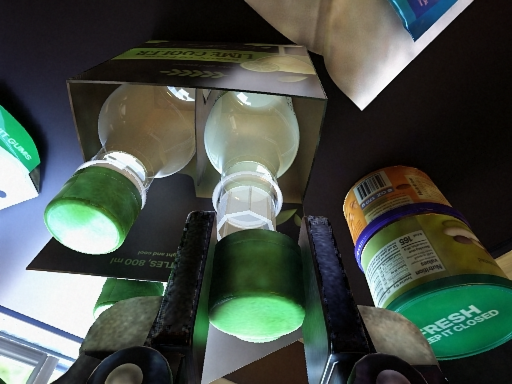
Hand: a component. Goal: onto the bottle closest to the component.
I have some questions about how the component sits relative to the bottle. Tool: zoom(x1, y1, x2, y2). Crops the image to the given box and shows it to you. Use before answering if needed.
zoom(140, 140, 350, 350)
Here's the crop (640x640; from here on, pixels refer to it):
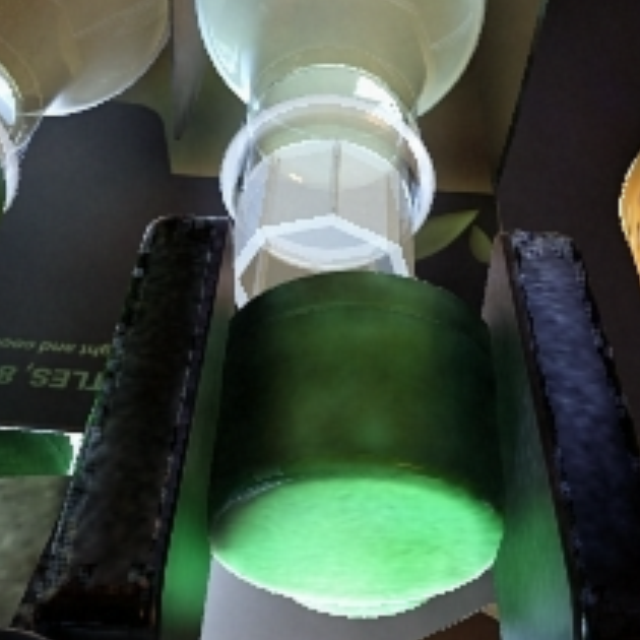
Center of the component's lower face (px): (357, 360)
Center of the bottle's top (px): (320, 287)
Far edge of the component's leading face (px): (352, 435)
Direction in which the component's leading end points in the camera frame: [0.02, -0.67, 0.74]
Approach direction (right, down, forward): [0.02, -0.59, 0.81]
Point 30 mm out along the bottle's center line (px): (302, 542)
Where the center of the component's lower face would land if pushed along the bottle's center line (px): (360, 255)
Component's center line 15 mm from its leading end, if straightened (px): (354, 503)
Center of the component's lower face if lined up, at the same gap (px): (313, 393)

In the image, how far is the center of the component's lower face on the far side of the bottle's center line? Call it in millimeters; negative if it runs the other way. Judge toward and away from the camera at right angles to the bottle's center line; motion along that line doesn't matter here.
-4.9

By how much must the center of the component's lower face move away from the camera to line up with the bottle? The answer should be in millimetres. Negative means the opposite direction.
4.9

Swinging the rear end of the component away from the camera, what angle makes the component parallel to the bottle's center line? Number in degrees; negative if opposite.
-6

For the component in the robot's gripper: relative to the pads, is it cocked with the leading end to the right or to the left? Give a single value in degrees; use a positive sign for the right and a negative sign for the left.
0

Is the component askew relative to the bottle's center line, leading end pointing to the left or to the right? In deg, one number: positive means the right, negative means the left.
-1

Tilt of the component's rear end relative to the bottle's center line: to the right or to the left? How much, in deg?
Right, 1°
